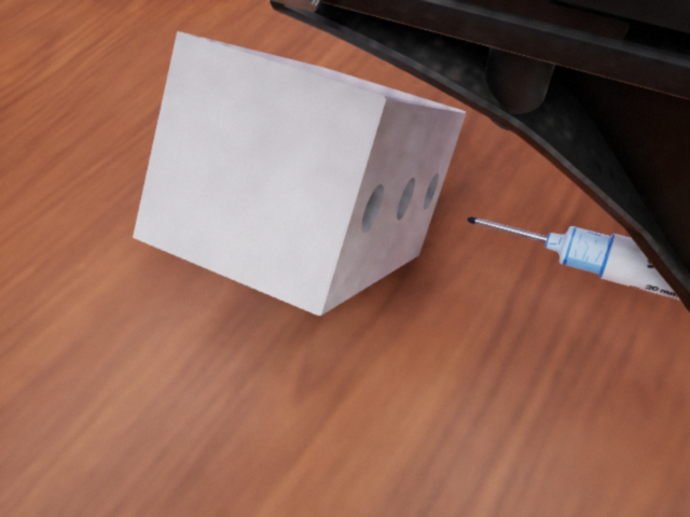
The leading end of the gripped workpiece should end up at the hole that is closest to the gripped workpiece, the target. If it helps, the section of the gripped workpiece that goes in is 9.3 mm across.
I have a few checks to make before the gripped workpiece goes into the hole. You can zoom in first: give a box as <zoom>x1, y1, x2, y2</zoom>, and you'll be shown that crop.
<zoom>320, 80, 650, 410</zoom>
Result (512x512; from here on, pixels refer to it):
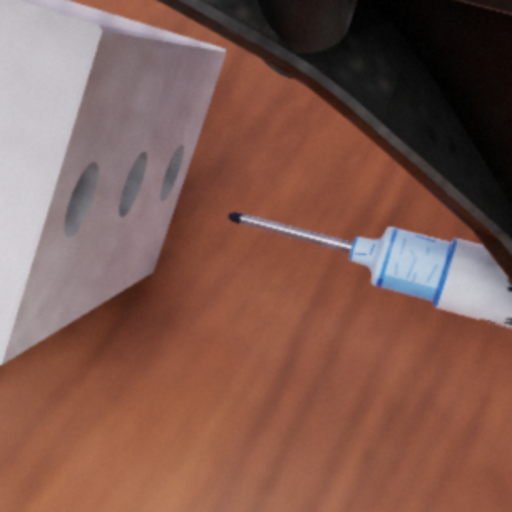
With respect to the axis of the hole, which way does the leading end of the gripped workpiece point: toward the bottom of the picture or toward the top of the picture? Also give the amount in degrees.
down, 5°
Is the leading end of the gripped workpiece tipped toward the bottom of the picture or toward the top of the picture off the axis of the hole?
down
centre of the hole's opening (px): [133, 184]
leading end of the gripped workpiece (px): [228, 215]
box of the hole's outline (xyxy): [119, 152, 147, 217]
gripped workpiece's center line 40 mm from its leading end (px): [494, 285]
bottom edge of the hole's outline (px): [121, 217]
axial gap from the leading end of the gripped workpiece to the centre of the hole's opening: 16.0 mm
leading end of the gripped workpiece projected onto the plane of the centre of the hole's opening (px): [134, 182]
